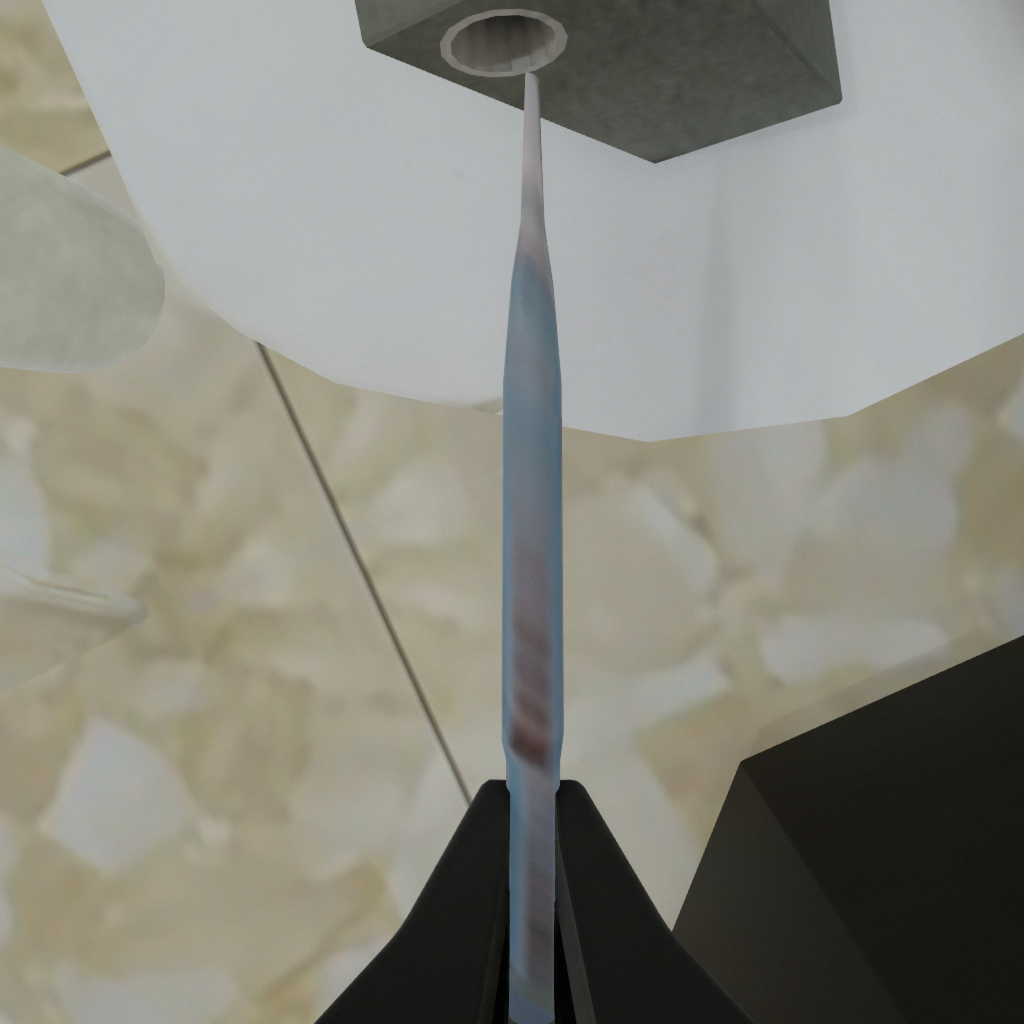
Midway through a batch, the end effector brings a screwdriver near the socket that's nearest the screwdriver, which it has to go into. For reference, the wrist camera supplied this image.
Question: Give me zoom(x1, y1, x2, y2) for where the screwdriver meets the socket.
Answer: zoom(200, 0, 760, 560)
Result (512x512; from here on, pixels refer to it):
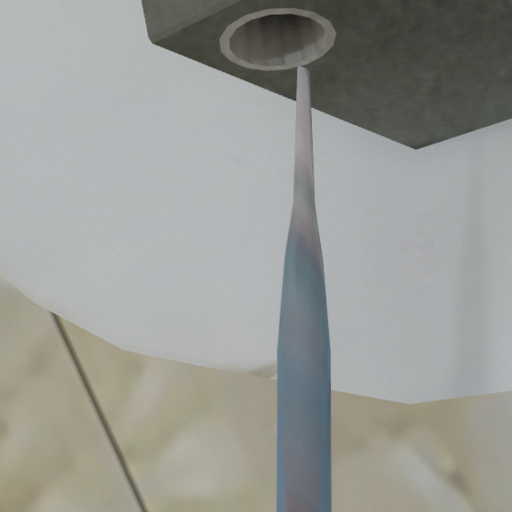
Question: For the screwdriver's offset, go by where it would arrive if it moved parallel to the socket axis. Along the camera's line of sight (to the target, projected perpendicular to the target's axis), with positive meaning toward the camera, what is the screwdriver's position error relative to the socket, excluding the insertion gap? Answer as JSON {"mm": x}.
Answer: {"mm": 1.4}
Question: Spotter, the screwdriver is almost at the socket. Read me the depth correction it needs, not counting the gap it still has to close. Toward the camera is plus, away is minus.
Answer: -1.4 mm
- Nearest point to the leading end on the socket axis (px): (285, 78)
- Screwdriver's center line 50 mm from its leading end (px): (303, 499)
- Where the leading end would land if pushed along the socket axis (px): (297, 32)
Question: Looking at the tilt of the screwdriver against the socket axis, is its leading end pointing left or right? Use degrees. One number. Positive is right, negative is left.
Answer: 10
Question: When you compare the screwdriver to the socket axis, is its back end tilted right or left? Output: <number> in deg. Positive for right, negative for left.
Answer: -10
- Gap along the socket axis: 4.2 mm
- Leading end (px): (303, 70)
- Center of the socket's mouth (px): (278, 41)
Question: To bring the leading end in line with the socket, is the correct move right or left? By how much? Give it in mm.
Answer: Left, 2.3 mm
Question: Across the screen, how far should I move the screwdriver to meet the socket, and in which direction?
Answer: 2.3 mm to the left
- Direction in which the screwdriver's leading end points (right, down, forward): [0.00, -0.99, -0.11]
